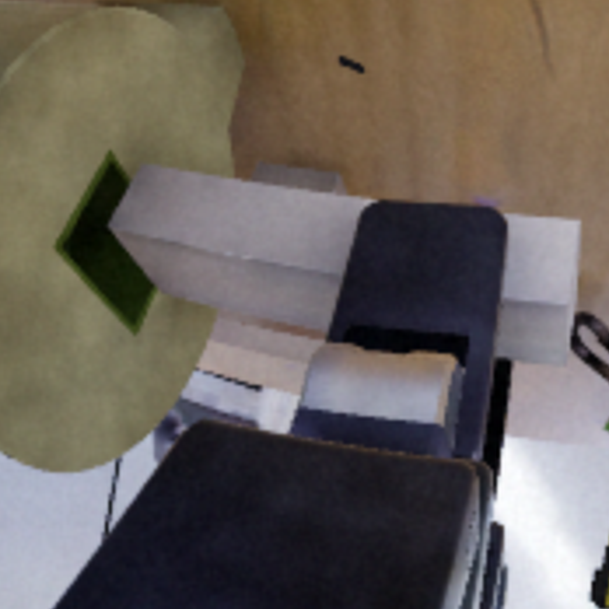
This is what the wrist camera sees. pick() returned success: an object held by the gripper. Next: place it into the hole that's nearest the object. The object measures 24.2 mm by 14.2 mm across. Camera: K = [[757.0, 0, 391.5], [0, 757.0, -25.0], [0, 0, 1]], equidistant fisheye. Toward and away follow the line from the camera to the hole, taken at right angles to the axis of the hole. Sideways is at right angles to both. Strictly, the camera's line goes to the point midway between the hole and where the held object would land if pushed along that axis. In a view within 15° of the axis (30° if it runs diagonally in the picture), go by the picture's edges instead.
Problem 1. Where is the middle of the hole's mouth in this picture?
(122, 248)

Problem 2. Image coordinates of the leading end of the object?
(151, 230)

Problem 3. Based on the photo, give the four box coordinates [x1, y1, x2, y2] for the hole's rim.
[61, 160, 172, 327]

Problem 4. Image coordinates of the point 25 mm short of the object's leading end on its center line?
(270, 256)

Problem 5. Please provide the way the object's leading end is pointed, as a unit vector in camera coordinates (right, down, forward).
[-0.95, -0.03, 0.30]

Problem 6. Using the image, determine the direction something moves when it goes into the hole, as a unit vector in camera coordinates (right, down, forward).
[-0.96, -0.02, 0.30]

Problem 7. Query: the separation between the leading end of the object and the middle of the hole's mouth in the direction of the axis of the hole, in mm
3.0

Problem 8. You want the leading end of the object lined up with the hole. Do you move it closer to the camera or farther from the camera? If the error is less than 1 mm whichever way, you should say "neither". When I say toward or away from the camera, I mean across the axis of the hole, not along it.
closer

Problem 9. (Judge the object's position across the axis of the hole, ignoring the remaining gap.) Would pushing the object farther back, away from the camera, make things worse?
Yes

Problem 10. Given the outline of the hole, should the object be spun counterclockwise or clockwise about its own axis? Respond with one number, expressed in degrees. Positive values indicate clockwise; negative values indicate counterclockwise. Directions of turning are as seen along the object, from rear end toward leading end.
0

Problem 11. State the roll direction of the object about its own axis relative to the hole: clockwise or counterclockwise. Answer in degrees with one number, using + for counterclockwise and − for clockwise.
0

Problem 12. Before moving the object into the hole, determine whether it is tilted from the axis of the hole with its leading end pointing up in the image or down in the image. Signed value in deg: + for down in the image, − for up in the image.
-1

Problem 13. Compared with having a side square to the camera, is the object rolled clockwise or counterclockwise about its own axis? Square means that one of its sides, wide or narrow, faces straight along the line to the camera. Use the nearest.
clockwise
